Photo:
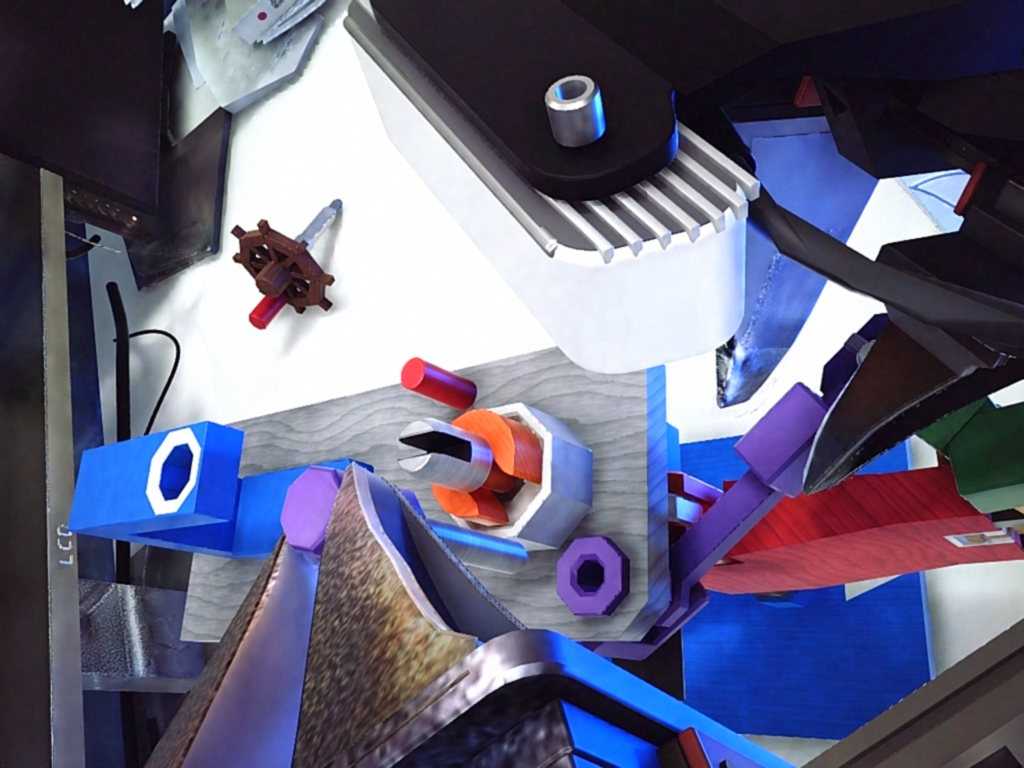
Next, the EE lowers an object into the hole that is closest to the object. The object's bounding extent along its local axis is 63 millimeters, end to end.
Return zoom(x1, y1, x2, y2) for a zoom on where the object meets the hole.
zoom(450, 460, 670, 680)
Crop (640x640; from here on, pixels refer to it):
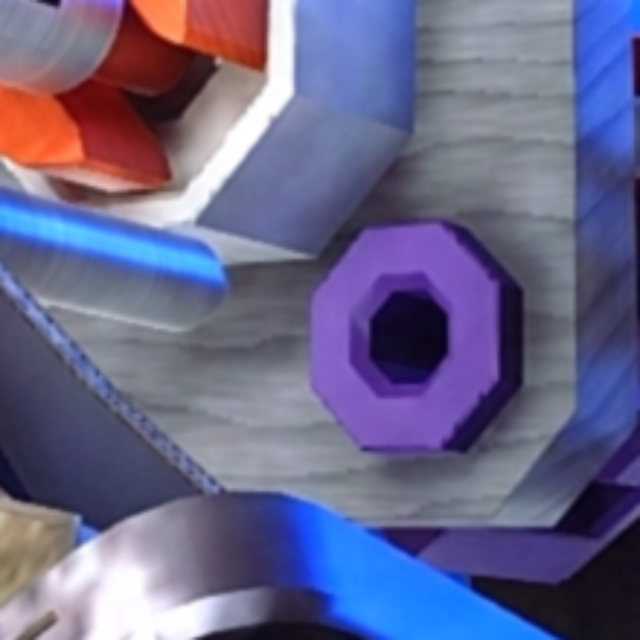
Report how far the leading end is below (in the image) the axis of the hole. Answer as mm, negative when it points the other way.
0.0
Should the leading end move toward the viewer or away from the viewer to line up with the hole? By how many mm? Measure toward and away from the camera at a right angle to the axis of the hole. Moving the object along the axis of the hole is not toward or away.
2.3 mm toward
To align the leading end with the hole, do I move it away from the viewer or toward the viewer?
toward
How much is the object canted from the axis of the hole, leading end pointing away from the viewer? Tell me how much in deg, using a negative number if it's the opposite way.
4
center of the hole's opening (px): (400, 334)
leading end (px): (207, 289)
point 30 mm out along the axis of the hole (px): (173, 282)
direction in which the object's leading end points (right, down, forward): [0.56, 0.29, 0.78]
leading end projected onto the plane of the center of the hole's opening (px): (377, 329)
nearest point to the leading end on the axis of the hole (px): (231, 295)
